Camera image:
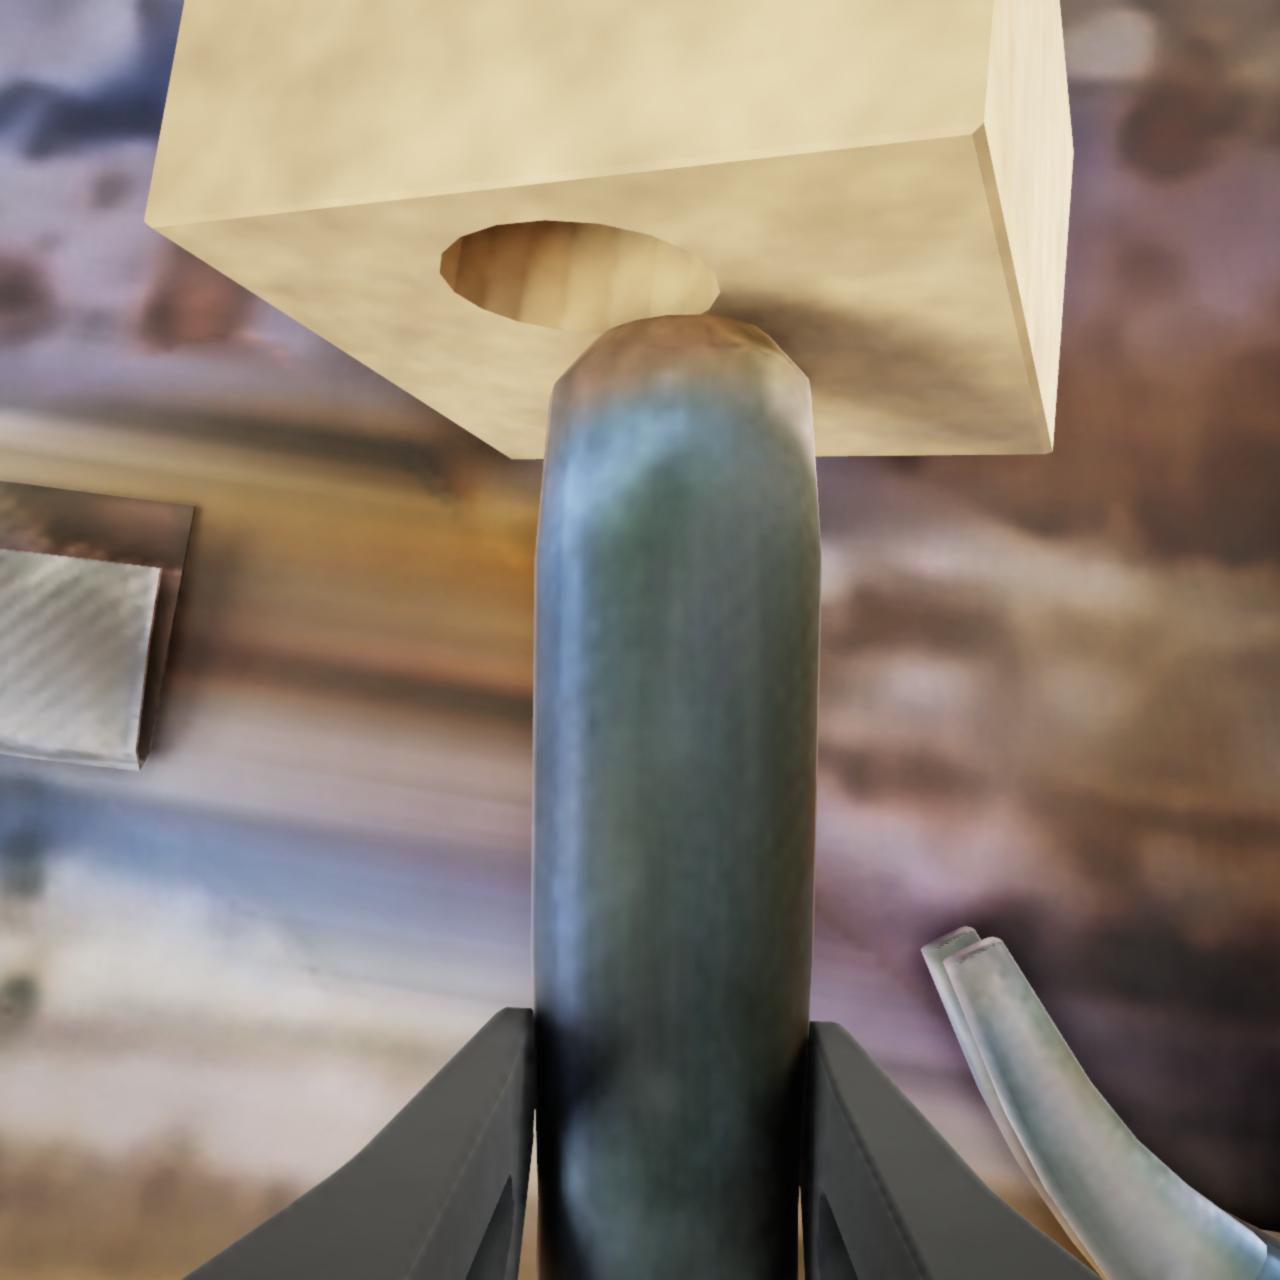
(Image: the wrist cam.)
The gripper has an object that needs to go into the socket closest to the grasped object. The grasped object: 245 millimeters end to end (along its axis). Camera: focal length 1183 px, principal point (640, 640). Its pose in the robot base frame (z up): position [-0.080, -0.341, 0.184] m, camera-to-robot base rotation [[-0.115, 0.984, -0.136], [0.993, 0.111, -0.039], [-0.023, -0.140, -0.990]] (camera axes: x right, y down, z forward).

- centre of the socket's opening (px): (578, 282)
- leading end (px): (679, 349)
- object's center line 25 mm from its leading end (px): (676, 589)
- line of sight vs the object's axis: 67°
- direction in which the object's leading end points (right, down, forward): [0.02, -0.99, 0.17]
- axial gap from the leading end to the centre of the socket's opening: 6 mm
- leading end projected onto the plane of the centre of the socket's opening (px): (685, 294)
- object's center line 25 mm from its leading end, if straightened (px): (651, 588)
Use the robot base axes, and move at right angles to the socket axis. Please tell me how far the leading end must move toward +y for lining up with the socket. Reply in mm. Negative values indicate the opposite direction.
-11
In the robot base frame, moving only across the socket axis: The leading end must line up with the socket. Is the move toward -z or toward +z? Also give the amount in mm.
0 mm
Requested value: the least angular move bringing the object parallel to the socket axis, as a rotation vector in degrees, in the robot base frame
[0, 2, -5]
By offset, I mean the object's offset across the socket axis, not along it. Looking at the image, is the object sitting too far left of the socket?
No
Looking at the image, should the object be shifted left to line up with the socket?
Yes
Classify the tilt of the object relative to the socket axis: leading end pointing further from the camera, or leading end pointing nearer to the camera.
further
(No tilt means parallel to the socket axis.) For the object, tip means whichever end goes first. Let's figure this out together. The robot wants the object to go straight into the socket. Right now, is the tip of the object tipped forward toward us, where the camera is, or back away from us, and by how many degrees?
Back away from us, 2 degrees.
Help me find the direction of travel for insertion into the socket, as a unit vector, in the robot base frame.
[-1.00, 0.00, 0.00]
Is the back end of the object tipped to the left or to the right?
right
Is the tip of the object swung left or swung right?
It's swung left.
